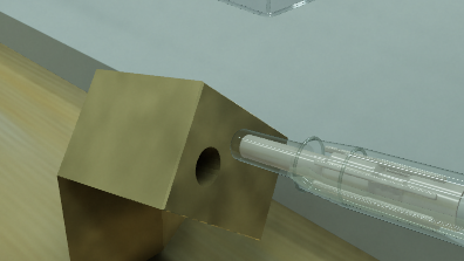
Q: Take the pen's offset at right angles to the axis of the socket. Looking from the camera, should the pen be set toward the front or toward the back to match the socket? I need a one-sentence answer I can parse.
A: It should be set toward the front.
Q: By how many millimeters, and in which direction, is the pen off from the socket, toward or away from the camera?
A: 4.7 mm away from the camera
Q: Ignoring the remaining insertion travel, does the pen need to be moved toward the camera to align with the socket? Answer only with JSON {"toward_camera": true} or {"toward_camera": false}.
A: {"toward_camera": true}
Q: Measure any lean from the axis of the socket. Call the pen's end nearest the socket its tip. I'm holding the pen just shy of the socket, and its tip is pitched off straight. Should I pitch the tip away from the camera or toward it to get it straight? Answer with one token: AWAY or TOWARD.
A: TOWARD
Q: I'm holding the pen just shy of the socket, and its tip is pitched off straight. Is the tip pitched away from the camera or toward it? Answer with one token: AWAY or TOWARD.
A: AWAY
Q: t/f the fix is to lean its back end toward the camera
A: false
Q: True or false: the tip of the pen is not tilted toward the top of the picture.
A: False
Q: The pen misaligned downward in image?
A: No
